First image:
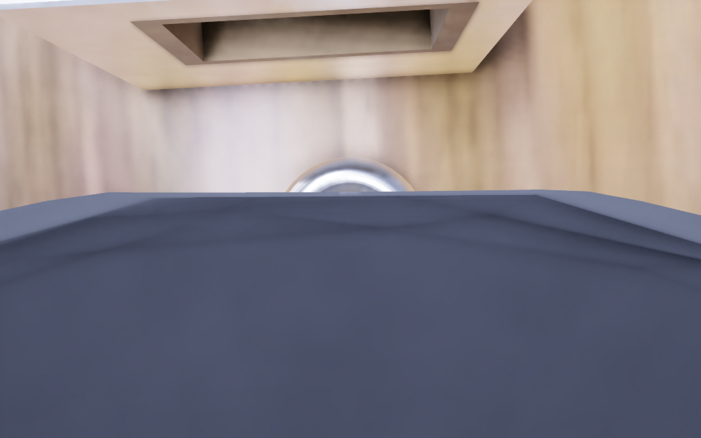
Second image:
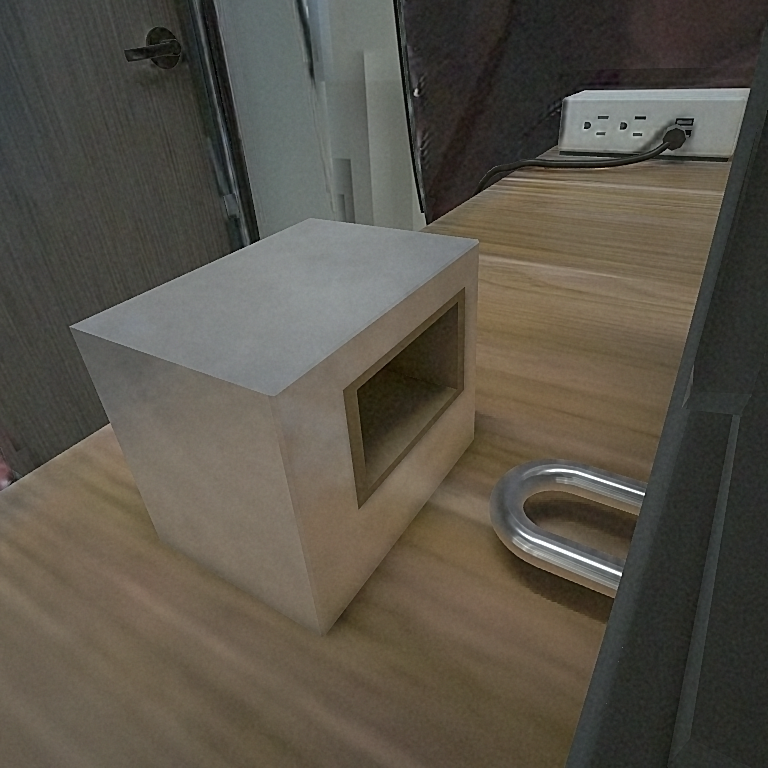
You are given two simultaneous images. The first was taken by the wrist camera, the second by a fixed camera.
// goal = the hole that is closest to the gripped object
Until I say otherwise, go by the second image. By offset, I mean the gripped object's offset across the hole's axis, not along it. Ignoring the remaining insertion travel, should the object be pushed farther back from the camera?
No.

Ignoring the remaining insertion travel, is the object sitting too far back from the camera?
Yes.

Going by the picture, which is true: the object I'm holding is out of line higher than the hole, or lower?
lower

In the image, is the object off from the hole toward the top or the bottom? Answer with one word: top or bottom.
bottom
